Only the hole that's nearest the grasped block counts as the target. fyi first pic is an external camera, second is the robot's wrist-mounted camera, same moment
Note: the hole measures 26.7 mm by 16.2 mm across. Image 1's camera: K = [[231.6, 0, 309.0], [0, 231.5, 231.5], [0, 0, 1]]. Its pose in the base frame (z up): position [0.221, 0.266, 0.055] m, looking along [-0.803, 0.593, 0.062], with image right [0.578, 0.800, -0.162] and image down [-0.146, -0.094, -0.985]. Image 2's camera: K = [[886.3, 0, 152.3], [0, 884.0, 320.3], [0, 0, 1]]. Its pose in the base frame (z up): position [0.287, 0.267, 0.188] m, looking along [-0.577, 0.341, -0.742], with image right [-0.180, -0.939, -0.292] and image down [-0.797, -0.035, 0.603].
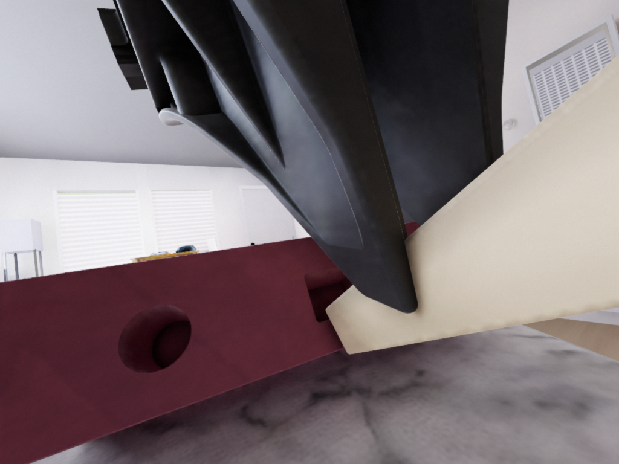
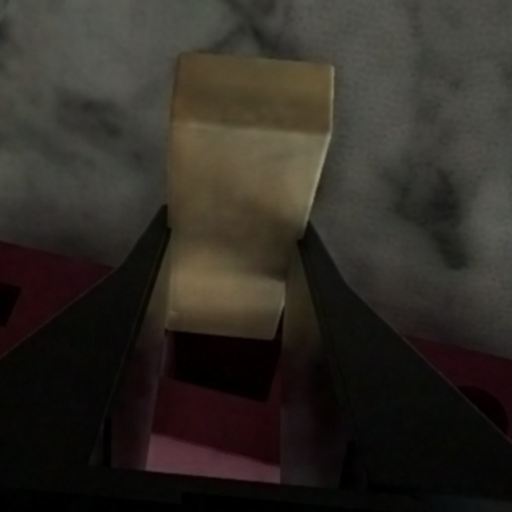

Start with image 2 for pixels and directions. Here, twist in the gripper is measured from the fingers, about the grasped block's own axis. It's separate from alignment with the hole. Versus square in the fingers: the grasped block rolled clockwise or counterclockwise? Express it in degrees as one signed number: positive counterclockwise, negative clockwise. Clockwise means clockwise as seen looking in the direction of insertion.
-1
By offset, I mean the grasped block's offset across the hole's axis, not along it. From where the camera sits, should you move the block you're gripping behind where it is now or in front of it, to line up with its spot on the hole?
In front
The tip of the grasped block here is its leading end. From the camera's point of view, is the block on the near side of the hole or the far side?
The far side.
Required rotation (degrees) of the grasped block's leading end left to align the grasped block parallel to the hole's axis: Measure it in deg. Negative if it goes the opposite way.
-3
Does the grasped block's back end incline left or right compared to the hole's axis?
Right
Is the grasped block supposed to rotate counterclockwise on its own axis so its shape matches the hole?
No
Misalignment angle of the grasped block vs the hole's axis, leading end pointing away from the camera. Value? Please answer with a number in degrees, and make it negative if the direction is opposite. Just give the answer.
3
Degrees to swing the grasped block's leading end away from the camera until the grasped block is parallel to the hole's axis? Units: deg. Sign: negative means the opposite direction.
-3
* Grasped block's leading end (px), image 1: (366, 313)
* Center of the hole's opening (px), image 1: (344, 288)
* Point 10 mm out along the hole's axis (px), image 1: (357, 280)
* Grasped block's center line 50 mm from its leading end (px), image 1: (517, 236)
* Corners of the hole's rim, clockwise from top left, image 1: (303, 274), (367, 260), (384, 302), (317, 322)
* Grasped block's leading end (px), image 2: (222, 308)
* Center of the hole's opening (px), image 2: (218, 357)
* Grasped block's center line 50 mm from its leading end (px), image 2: (239, 185)
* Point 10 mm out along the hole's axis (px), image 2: (218, 336)
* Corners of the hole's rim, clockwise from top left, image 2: (172, 314), (283, 341), (267, 402), (152, 373)
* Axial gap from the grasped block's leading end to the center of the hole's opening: 0.0051 m
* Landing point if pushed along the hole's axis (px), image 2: (221, 319)
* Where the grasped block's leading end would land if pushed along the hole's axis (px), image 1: (359, 315)
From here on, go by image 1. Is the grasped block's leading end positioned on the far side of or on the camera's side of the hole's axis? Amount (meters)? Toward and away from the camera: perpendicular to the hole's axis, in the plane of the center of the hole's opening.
Far side, 0.0002 m
